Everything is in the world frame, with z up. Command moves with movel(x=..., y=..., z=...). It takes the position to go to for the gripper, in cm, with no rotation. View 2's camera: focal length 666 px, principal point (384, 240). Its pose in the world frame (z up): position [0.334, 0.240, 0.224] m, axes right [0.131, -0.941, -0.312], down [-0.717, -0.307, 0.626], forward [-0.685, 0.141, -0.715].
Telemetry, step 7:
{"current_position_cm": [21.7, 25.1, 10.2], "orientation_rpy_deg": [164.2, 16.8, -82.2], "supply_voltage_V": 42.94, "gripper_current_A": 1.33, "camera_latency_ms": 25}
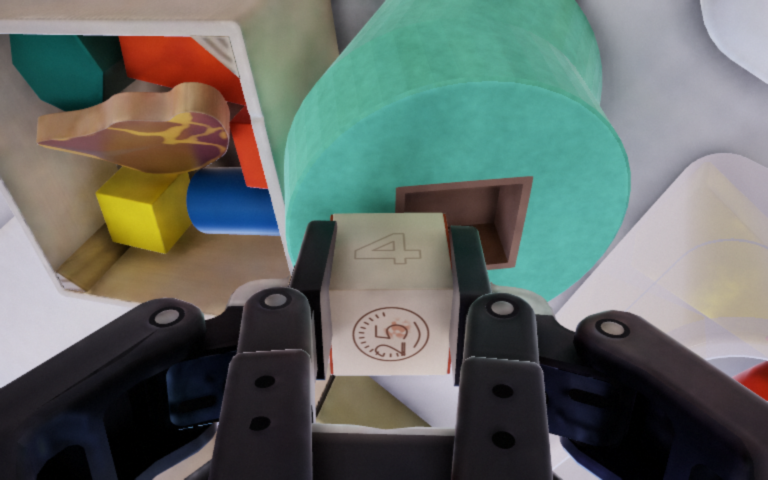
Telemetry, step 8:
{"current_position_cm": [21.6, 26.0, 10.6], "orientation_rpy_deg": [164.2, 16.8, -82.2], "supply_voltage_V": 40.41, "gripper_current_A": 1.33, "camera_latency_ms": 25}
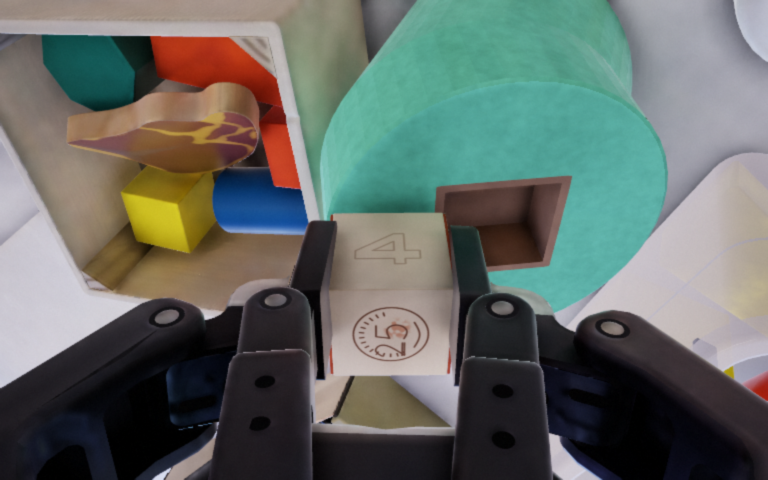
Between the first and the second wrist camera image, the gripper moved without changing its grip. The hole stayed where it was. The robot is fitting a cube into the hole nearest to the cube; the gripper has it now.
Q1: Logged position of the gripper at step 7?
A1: [21.7, 25.1, 10.2]
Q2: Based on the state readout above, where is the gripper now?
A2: [21.6, 26.0, 10.6]
